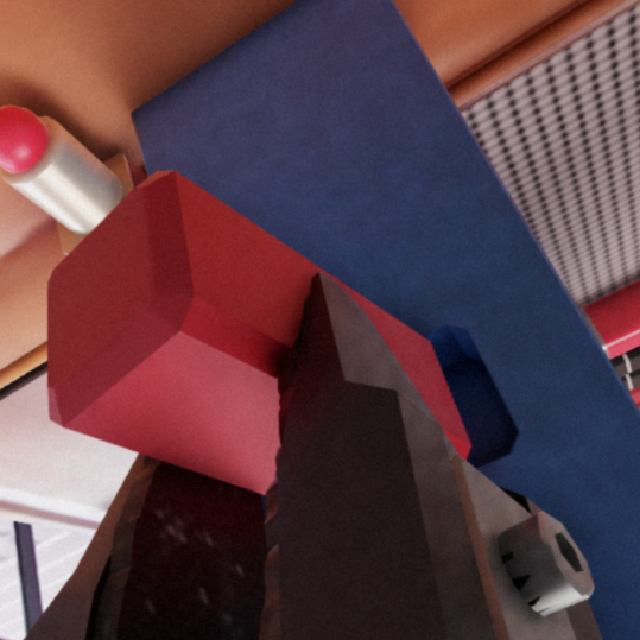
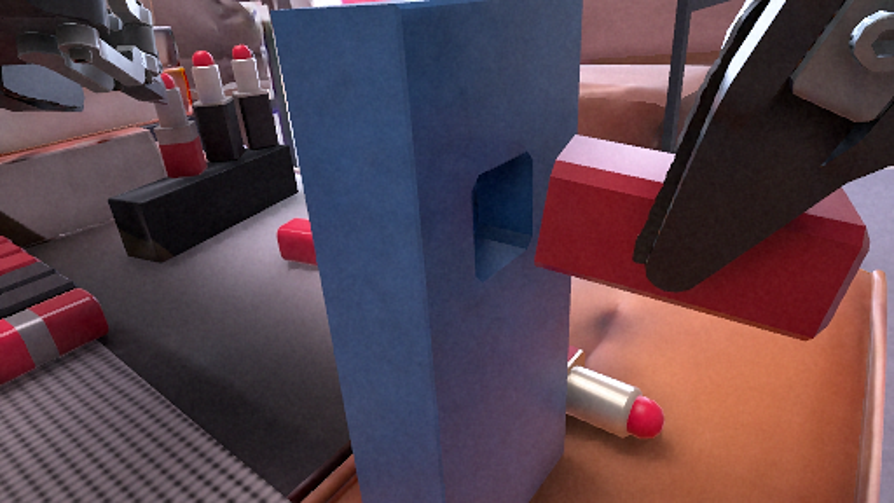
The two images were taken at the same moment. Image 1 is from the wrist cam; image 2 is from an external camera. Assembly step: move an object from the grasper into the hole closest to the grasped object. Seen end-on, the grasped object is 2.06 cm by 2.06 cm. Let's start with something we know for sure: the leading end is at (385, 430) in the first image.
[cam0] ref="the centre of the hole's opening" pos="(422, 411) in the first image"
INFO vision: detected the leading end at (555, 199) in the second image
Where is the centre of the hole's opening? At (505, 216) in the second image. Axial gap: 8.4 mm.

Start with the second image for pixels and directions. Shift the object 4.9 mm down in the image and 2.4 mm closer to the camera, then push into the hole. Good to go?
Not yet. Swing the object's tail end 2.6° up in the image and 17.0° closer to the camera, pivoting on its leading end. Then make that move, and slide it straight in.
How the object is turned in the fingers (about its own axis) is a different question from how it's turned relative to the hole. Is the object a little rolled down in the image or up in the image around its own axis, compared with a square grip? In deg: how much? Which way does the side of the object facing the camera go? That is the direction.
1.7° up
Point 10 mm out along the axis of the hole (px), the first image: (401, 390)
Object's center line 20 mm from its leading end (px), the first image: (284, 380)
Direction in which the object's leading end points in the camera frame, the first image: [0.68, 0.34, 0.64]
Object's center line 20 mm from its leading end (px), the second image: (667, 225)
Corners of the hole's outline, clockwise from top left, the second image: (471, 179), (533, 148), (532, 245), (476, 287)
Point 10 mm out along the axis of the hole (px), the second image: (552, 226)
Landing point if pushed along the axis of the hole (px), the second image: (516, 192)
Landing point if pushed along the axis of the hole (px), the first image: (404, 445)
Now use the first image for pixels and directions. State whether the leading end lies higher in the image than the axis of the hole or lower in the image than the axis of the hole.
Lower
